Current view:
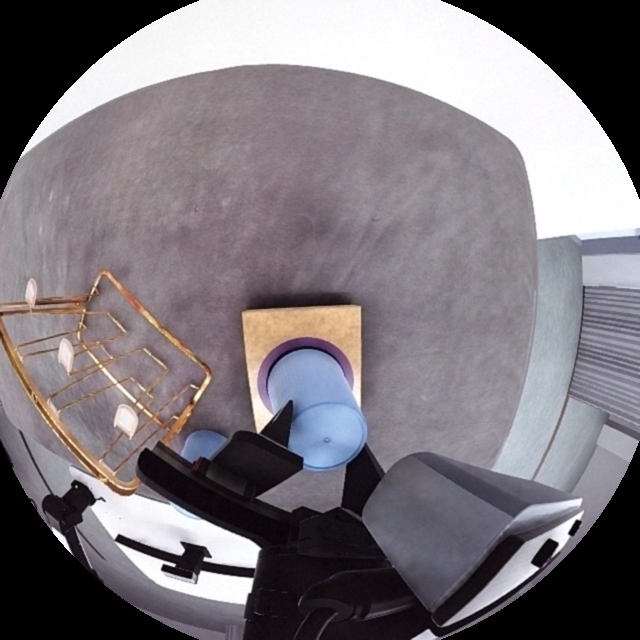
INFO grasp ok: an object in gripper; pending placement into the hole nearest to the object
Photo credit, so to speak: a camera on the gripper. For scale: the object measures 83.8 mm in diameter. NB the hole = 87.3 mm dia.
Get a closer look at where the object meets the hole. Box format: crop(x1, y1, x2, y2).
crop(240, 340, 400, 500)
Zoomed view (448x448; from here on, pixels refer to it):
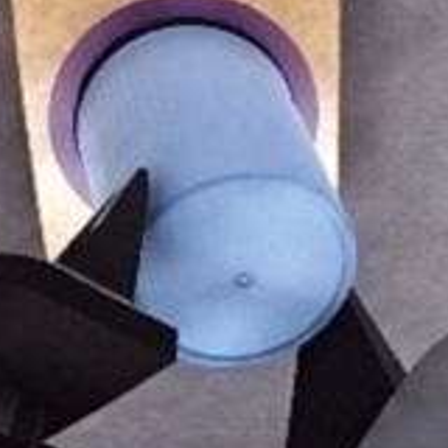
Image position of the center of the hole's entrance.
(185, 126)
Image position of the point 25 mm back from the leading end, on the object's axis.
(196, 155)
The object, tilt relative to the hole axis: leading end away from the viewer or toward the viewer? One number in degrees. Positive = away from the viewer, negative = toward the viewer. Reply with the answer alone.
3
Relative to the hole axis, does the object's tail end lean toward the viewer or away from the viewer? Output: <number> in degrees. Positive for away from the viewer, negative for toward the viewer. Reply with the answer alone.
-3
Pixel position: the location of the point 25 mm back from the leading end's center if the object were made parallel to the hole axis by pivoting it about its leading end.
(193, 159)
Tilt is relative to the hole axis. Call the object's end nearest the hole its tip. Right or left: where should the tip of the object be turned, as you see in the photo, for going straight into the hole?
right
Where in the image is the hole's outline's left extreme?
(75, 144)
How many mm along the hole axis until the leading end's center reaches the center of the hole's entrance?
Can't tell exactly from this far: probably 0 to 26 mm. A closer look would help.
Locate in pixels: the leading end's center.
(187, 132)
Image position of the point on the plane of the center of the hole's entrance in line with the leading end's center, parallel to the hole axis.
(187, 128)
